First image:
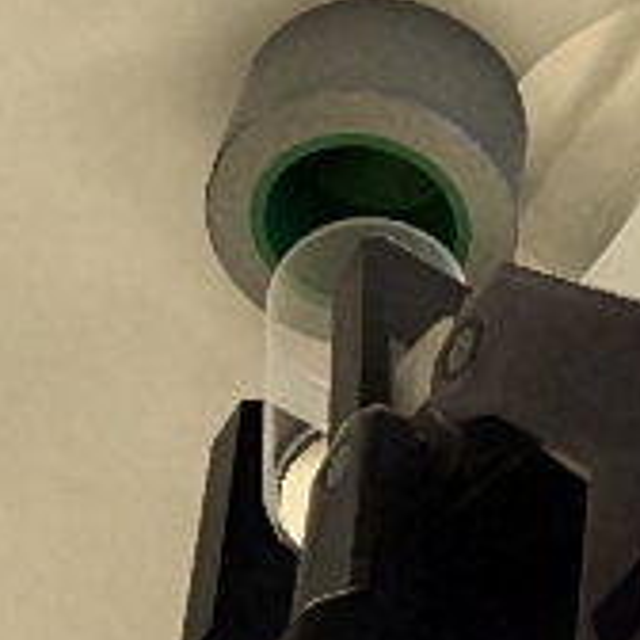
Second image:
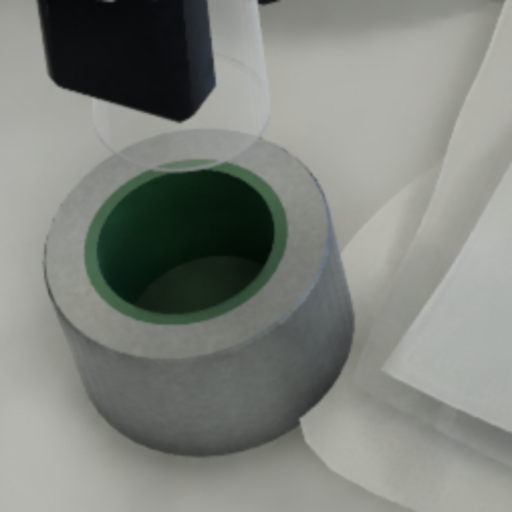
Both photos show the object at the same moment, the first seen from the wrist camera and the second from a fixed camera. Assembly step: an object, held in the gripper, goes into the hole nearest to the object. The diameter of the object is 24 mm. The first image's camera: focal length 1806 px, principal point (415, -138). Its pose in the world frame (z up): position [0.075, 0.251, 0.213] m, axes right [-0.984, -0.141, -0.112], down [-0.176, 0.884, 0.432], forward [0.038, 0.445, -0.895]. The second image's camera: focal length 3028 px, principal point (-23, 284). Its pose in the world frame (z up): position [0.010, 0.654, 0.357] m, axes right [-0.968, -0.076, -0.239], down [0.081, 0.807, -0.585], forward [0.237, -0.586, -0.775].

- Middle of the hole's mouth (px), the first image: (359, 226)
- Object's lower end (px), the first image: (368, 308)
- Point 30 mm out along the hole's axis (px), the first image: (322, 386)
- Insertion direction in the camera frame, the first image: [0.11, -0.43, 0.89]
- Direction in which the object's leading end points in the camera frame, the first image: [-0.02, -0.31, 0.95]
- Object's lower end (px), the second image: (181, 111)
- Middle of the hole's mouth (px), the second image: (185, 240)
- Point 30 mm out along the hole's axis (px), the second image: (143, 105)
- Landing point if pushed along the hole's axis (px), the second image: (210, 208)
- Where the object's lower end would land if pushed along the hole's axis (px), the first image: (391, 198)

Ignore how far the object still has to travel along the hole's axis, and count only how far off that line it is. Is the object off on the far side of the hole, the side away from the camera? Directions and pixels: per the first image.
No

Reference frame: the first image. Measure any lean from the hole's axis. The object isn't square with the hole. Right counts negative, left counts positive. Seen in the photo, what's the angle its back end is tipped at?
-6°

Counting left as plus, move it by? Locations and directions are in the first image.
3.2 mm

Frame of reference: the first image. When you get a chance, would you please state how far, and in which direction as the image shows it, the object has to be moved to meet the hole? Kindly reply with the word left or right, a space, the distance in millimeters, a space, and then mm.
left 3.2 mm

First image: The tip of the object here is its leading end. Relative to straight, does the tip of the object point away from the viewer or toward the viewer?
away

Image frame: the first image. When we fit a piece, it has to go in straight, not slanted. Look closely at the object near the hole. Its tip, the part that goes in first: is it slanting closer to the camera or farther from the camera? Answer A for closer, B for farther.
B
